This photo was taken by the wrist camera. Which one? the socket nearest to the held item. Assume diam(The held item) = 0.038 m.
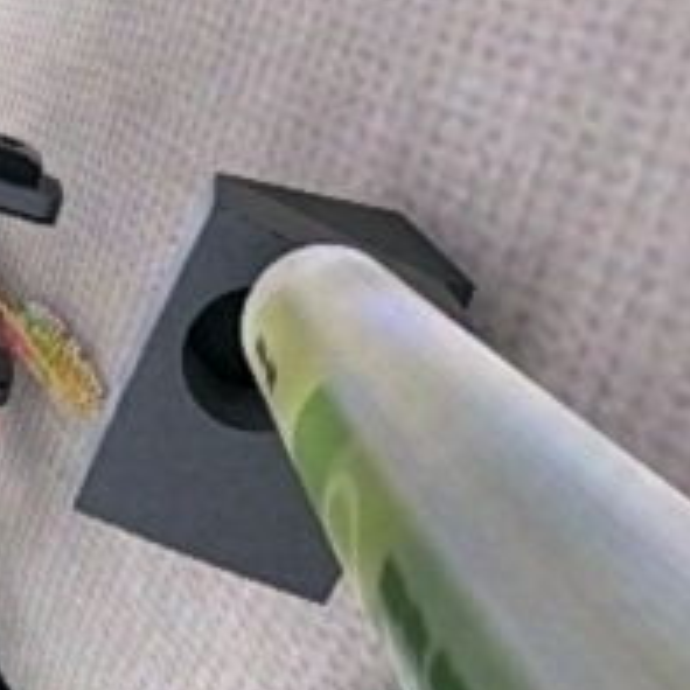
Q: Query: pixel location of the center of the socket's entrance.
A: [259, 361]

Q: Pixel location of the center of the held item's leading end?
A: [323, 324]

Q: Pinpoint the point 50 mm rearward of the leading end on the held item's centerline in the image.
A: [377, 394]

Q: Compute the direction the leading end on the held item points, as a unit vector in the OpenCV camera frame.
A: [-0.34, -0.11, 0.93]

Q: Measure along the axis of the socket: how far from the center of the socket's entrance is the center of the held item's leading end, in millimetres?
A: 15.3 mm

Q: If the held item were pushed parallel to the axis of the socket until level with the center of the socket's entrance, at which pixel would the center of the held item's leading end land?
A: [316, 305]

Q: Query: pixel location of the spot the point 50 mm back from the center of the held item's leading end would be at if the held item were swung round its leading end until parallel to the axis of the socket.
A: [351, 411]

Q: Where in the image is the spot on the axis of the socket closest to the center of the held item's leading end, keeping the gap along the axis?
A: [262, 384]

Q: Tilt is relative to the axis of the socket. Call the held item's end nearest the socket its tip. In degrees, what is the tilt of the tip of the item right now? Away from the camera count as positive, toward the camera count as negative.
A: +2°

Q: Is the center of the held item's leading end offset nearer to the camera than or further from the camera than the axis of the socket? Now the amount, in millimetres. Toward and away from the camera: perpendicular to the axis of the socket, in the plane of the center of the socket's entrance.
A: nearer, 11.4 mm

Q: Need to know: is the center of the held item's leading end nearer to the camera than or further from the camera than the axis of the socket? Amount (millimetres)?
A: nearer, 11.4 mm
